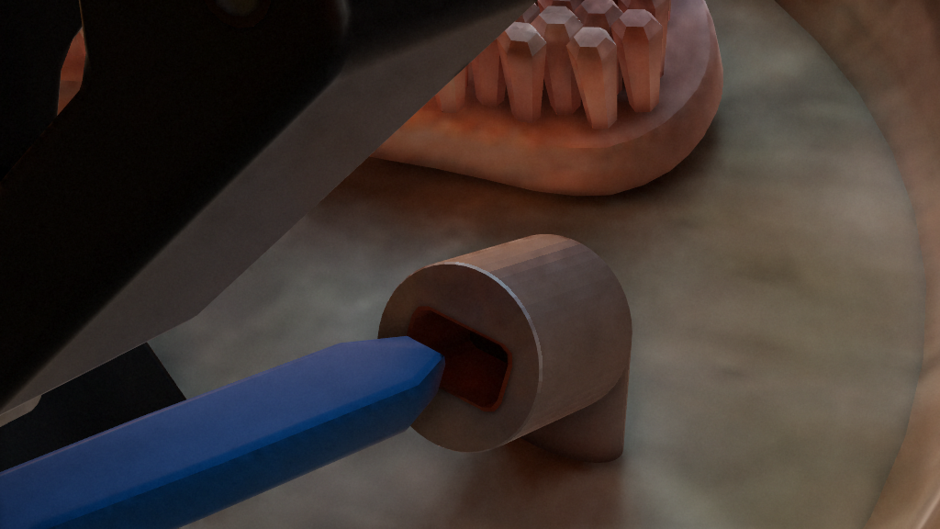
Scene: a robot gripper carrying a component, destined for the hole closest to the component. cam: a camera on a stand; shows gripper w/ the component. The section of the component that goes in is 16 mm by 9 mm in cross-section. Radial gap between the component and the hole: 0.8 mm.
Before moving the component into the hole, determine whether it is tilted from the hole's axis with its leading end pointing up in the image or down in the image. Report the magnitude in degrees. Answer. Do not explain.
1.0 degrees up
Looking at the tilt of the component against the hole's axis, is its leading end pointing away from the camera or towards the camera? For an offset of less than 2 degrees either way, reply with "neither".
neither
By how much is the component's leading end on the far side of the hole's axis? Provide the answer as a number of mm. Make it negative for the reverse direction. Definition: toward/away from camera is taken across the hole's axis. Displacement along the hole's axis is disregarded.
5
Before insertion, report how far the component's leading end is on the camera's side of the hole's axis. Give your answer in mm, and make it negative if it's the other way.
-5
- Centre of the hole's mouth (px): [456, 358]
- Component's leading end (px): [420, 367]
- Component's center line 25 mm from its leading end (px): [325, 405]
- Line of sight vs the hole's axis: 34.8 degrees
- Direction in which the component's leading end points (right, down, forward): [0.53, -0.18, 0.83]
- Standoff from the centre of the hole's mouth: 3 mm
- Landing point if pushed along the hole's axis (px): [430, 364]
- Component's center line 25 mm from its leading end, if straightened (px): [324, 402]
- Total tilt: 1.1 degrees
